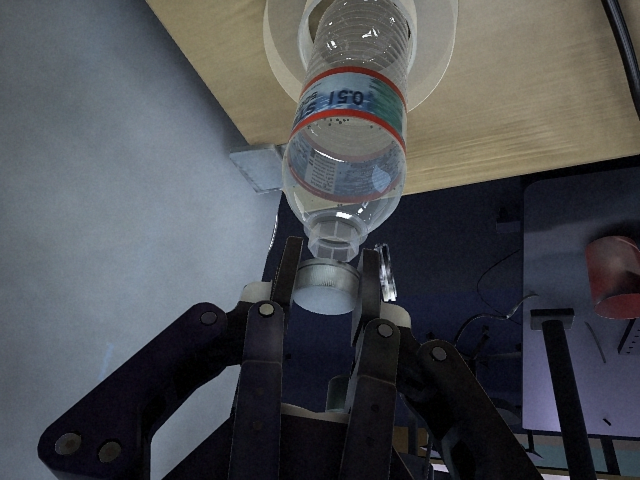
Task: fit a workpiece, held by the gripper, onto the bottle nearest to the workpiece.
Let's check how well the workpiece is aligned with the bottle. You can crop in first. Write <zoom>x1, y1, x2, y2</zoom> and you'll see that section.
<zoom>270, 200, 380, 310</zoom>
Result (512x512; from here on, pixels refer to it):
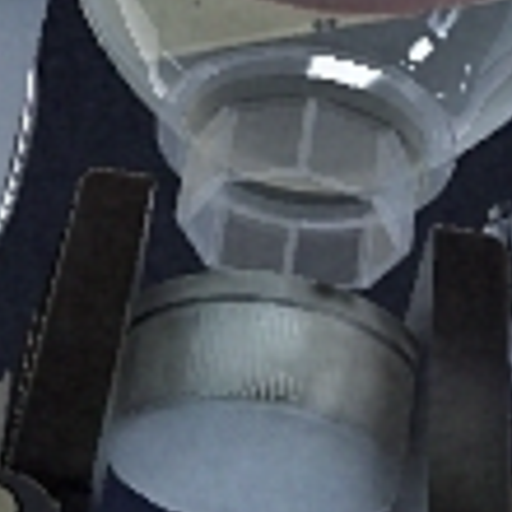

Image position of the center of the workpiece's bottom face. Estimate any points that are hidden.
(270, 352)

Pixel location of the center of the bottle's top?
(292, 234)

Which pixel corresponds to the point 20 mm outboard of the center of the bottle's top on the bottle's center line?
(268, 413)

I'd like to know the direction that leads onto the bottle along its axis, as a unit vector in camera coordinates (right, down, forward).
[0.13, -0.82, 0.56]

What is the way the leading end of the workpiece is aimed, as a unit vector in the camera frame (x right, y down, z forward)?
[0.13, -0.82, 0.56]

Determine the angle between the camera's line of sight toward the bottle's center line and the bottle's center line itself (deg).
57°

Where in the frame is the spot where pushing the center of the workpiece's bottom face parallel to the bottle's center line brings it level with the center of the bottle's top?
(290, 204)

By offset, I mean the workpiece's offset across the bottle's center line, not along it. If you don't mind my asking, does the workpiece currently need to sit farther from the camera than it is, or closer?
farther
